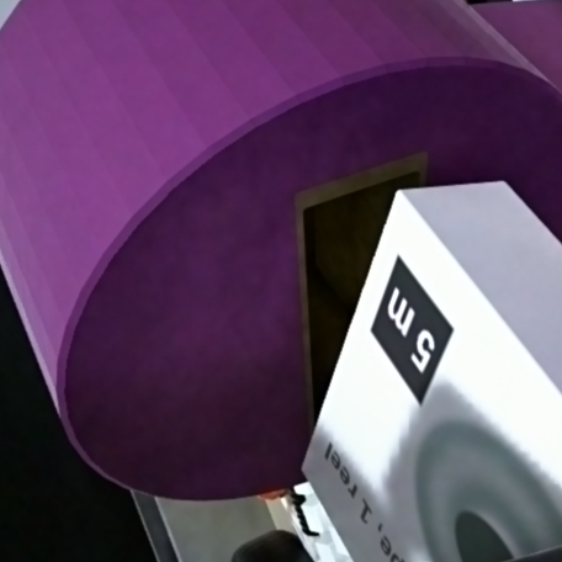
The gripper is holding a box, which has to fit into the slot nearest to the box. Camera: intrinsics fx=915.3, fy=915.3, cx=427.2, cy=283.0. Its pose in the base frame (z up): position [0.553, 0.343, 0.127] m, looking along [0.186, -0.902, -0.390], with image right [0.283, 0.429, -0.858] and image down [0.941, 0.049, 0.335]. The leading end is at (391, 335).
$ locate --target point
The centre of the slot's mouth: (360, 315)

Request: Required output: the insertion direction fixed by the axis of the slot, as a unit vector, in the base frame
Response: [-0.67, -0.74, 0.00]
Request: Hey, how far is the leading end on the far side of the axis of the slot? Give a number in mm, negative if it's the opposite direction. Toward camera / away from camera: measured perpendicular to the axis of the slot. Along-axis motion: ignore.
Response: -9.4
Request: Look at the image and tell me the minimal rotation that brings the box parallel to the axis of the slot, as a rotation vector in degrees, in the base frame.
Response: [0, 0, -1]
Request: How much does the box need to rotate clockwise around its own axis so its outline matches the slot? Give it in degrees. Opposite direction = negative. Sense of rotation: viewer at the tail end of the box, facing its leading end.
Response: -17
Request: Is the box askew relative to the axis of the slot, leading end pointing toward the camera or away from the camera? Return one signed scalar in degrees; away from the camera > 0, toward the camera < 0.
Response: 1
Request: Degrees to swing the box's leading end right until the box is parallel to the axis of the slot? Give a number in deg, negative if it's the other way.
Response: 0
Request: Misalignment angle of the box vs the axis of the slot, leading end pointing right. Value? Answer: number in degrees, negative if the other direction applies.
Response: 0
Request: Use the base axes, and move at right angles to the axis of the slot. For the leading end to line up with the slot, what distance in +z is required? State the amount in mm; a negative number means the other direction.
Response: -1.8
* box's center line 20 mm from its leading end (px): (474, 454)
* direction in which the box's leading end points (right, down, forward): [-0.50, -0.66, 0.55]
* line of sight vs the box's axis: 58 degrees
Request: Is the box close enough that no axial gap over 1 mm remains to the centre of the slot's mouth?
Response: no
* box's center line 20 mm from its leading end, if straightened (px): (475, 455)
